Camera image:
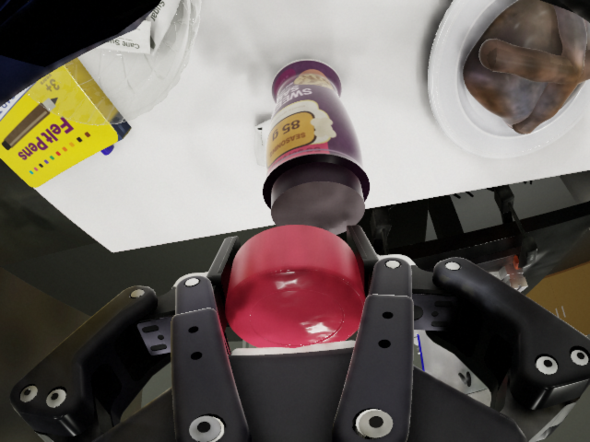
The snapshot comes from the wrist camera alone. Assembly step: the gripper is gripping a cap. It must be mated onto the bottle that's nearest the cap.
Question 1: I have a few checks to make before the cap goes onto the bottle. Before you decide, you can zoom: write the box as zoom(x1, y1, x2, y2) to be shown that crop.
zoom(150, 140, 400, 390)
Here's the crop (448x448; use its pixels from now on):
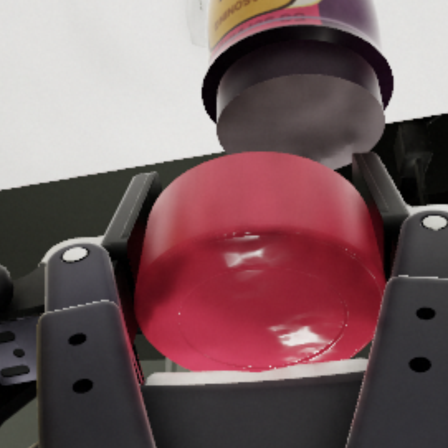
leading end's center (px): (259, 243)
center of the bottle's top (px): (301, 131)
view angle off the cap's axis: 44 deg
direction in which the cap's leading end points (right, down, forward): [-0.02, -0.55, 0.83]
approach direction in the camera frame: [-0.02, -0.82, 0.57]
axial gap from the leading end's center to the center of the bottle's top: 2.96 cm
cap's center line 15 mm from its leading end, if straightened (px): (261, 308)
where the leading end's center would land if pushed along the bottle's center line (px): (257, 134)
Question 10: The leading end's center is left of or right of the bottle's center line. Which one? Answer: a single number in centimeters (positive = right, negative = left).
-1.10
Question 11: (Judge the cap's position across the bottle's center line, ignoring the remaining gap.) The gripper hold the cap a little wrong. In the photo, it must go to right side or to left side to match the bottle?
Right side
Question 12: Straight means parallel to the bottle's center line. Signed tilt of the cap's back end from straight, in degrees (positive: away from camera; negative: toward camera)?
-21°
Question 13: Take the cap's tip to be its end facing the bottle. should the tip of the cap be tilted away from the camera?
no
